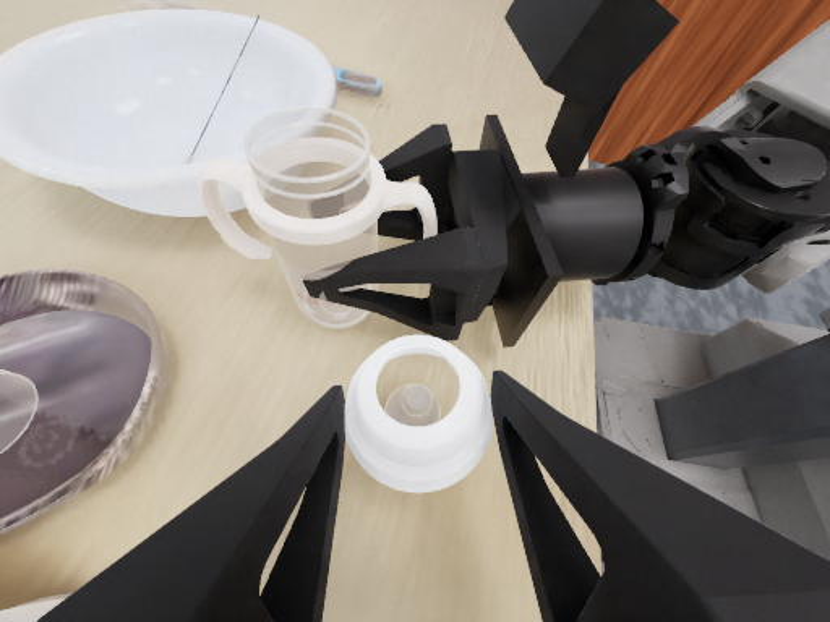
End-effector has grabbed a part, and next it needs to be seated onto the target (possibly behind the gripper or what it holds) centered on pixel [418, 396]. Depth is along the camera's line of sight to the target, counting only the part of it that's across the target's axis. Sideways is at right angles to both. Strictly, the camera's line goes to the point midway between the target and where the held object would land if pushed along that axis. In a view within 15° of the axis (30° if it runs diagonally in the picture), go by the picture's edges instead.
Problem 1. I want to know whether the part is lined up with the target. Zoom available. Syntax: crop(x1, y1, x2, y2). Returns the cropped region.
crop(310, 330, 560, 580)
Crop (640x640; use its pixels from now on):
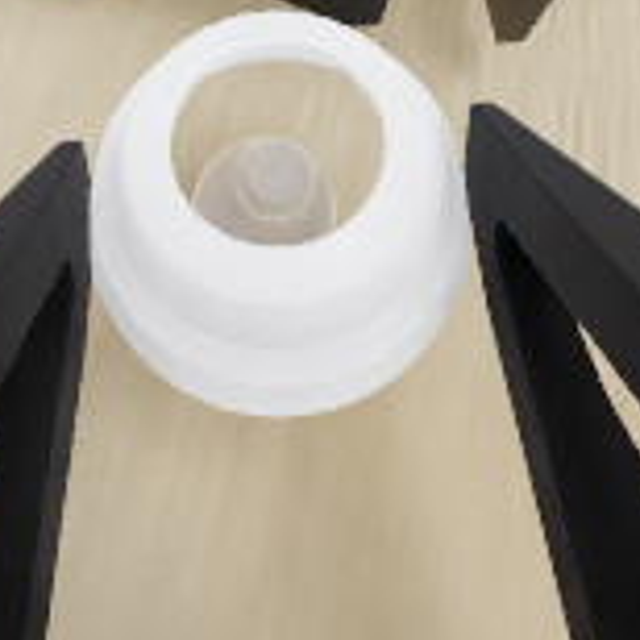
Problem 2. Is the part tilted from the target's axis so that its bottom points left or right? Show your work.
Bottom at (278, 206)
20 mm back along its center line: (277, 149)
If it were straight, that would be at (295, 165)
The difference has a component of 22.2 px left
At about 8.47 px/mm, that's 22.2 / 8.47 = 2.6 mm
Its top leans asin(2.6 / 20) = 7° that way, so its bottom points right
Final answer: right
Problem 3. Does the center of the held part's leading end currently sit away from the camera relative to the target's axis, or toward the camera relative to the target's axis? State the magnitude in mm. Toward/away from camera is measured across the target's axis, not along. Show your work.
Bottom at (278, 206), target at (277, 168)
Gap along the axis ≈ 6.6 mm
Pushed straight on, it lands at (273, 217)
Its miss has a component of 46.9 px toward the camera
Scale that way ≈ 6.77 px/mm
Offset = 46.9 / 6.77 = 6.9 mm
Final answer: toward, 6.9 mm
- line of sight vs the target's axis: 17°
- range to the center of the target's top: 13.1 cm
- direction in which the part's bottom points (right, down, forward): [0.01, 0.59, 0.81]
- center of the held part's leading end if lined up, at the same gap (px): (282, 155)
